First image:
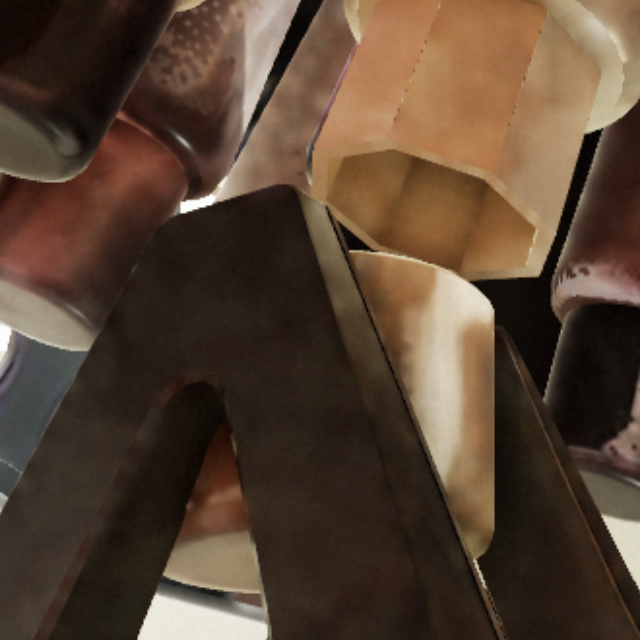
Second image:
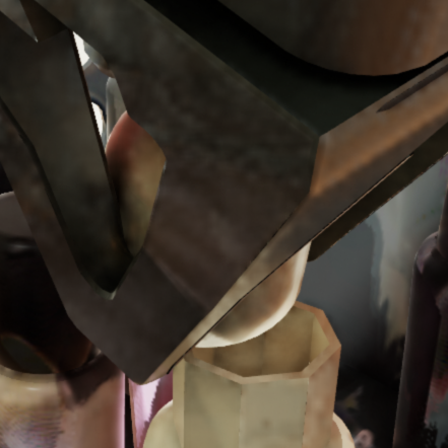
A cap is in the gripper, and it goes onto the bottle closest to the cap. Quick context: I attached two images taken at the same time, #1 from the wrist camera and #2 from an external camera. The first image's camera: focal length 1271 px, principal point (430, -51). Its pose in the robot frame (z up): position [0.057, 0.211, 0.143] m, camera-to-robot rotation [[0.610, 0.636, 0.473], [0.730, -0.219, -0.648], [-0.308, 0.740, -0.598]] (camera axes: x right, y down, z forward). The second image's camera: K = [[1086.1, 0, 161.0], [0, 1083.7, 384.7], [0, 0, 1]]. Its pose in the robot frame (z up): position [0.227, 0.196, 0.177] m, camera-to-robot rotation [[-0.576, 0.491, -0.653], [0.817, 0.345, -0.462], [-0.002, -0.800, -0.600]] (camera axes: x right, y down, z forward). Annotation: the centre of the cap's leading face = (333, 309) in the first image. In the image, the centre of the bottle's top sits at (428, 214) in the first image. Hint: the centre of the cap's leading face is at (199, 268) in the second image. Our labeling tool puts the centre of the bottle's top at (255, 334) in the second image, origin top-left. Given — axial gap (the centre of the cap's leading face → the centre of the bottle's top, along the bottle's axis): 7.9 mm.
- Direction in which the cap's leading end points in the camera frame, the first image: [-0.01, -0.79, 0.62]
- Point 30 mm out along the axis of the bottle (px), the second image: (268, 123)
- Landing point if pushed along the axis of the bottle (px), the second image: (198, 317)
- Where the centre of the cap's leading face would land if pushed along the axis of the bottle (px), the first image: (364, 228)
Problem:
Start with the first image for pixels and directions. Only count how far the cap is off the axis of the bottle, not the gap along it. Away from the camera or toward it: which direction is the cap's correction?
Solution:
Toward the camera.
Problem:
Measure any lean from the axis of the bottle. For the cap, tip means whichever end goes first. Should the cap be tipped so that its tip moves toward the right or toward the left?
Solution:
Its tip should move toward the right.
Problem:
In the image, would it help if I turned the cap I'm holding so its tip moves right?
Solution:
Yes
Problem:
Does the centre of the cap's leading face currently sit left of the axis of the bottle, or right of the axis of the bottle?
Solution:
Left
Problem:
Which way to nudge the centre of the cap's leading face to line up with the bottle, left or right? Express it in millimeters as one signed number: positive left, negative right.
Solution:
-5
